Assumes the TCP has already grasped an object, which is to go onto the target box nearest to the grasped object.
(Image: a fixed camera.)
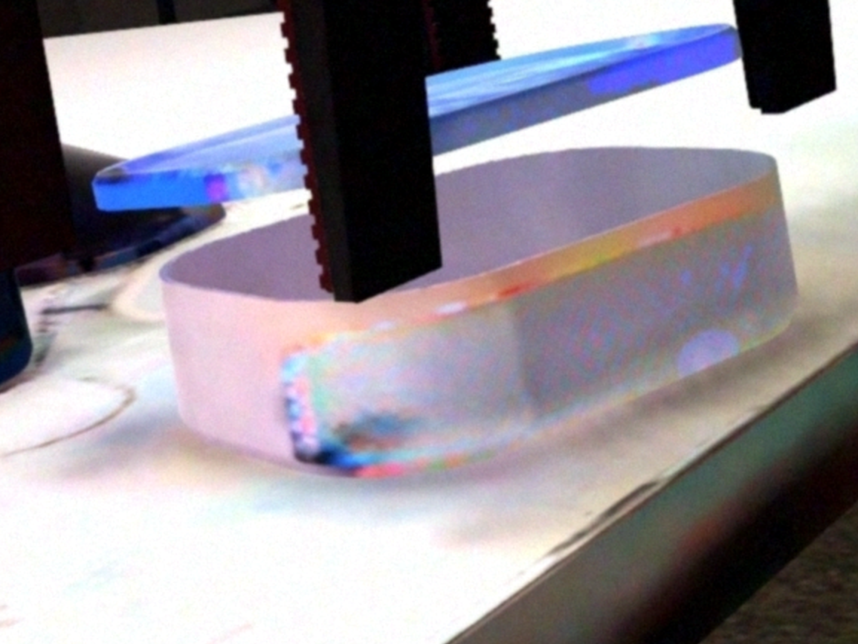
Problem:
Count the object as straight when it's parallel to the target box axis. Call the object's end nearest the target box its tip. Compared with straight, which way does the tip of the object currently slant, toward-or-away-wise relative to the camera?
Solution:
Toward the camera
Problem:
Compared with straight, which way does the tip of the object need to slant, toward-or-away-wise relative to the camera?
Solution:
Away from the camera
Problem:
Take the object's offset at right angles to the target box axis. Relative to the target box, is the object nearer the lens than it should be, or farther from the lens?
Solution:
Nearer
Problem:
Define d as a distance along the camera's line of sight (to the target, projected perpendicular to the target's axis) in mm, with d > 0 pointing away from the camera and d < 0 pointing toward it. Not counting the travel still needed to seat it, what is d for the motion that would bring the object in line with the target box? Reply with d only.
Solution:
5.0
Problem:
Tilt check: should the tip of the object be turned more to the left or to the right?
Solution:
left
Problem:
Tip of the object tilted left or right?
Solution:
Right
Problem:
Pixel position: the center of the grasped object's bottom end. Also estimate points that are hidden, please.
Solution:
[424, 127]
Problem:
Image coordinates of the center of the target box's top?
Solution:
[470, 212]
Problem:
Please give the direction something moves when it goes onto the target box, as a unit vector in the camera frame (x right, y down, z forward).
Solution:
[0.16, 0.98, 0.11]
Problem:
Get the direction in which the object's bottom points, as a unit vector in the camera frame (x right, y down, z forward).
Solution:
[0.22, 0.97, 0.06]
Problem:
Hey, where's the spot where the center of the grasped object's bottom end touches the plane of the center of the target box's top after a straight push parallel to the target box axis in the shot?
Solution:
[439, 221]
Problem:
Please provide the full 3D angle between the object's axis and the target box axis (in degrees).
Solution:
5°
